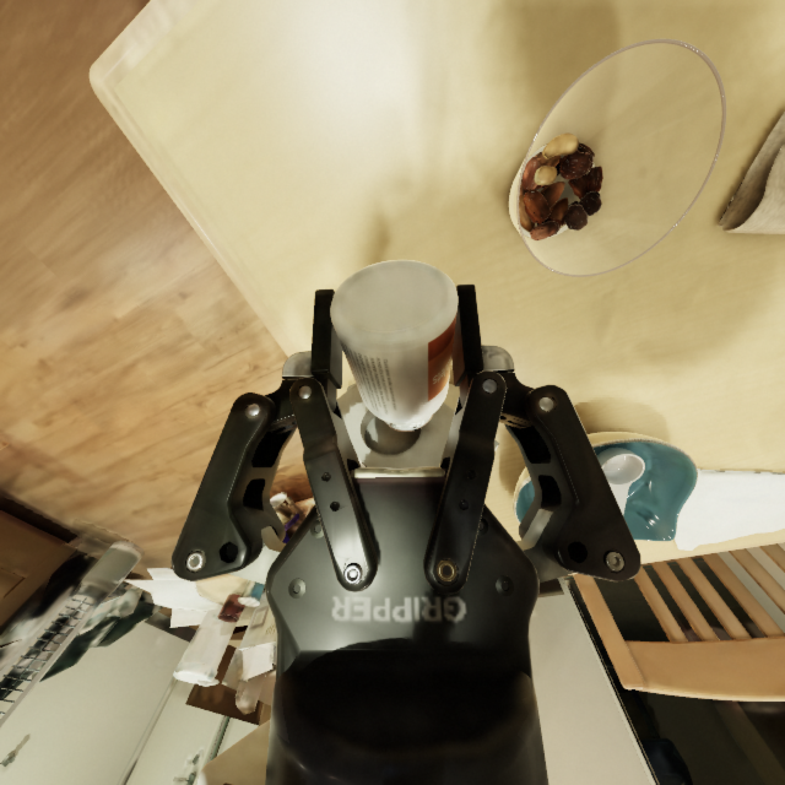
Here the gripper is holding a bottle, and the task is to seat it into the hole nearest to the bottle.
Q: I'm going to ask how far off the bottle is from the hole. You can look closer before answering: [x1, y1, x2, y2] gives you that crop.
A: [260, 230, 540, 510]
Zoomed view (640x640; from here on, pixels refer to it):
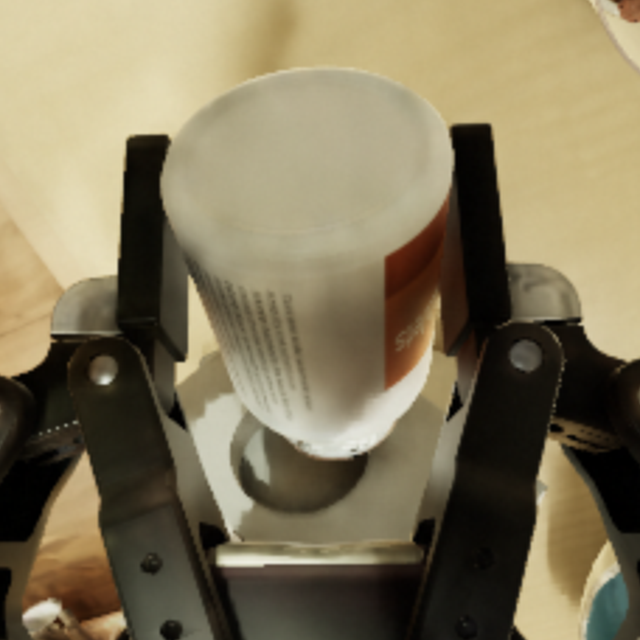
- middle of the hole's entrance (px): (298, 446)
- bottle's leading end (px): (335, 403)
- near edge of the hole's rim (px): (310, 512)
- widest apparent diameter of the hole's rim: 141 px
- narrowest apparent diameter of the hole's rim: 125 px
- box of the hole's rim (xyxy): [229, 387, 369, 514]
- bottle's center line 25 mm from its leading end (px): (329, 353)
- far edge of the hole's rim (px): (289, 388)
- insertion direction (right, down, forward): [0.11, 0.56, 0.82]
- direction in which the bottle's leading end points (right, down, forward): [0.11, 0.55, 0.83]
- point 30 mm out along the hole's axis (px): (284, 390)
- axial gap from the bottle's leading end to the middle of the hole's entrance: 7 mm
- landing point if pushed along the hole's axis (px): (337, 414)
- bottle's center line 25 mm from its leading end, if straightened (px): (328, 352)
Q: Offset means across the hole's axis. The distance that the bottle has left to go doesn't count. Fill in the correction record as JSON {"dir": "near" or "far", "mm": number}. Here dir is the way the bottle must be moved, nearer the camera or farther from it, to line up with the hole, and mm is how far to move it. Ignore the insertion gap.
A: {"dir": "near", "mm": 8}
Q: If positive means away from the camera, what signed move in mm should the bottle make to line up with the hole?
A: -8 mm
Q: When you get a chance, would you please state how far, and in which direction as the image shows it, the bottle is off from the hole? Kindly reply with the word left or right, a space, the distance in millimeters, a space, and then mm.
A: right 13 mm
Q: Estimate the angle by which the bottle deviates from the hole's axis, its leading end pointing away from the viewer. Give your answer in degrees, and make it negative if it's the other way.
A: 1
